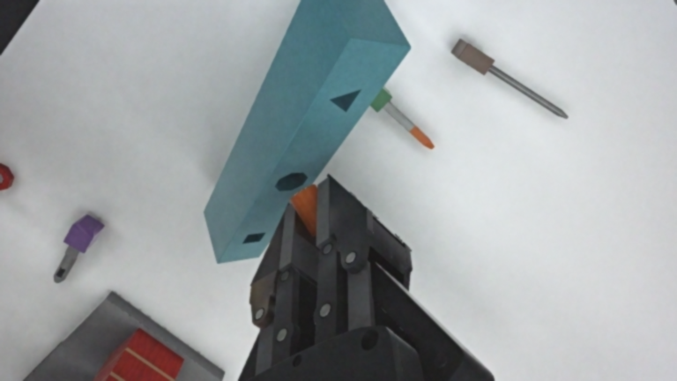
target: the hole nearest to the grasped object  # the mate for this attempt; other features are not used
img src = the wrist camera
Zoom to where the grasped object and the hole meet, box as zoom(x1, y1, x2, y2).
zoom(220, 130, 340, 250)
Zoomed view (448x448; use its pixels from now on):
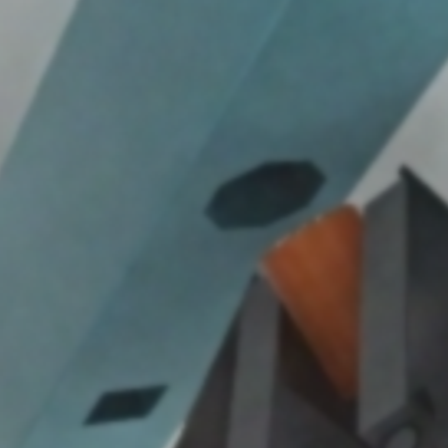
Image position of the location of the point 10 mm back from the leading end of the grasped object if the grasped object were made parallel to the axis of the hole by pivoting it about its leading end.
(336, 310)
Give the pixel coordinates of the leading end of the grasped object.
(306, 232)
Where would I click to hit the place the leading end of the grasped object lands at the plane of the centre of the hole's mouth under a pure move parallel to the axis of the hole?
(275, 149)
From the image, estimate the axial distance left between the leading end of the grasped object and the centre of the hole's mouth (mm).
11 mm
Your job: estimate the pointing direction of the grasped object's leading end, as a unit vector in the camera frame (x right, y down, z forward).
[-0.54, -0.84, 0.08]
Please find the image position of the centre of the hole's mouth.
(265, 195)
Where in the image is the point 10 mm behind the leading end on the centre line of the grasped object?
(355, 308)
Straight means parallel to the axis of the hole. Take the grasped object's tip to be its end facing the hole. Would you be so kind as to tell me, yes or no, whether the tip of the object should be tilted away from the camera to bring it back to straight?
Yes
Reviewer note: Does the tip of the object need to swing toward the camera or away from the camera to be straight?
The tip needs to swing 19° away from the camera.
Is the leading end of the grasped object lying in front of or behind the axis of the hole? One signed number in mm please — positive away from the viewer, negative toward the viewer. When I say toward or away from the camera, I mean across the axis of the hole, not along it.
-10
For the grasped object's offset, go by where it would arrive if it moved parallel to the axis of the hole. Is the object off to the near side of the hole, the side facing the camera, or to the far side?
near
